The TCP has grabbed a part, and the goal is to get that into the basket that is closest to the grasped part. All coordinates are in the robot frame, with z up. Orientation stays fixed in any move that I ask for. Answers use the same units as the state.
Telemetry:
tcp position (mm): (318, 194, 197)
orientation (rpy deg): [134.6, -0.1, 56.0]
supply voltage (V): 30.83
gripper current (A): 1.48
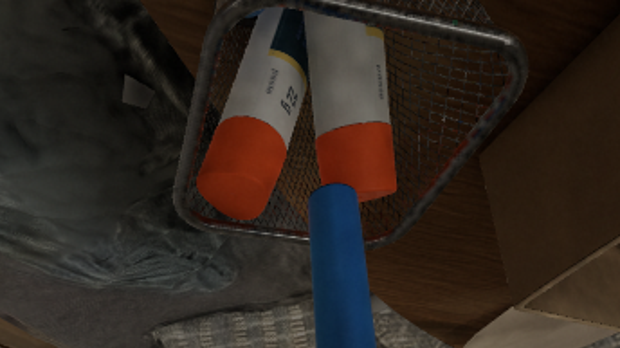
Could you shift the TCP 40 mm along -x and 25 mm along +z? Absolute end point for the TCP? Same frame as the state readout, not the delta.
(278, 194, 222)
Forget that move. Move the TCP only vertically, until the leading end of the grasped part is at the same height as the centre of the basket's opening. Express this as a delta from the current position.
(0, 0, -12)
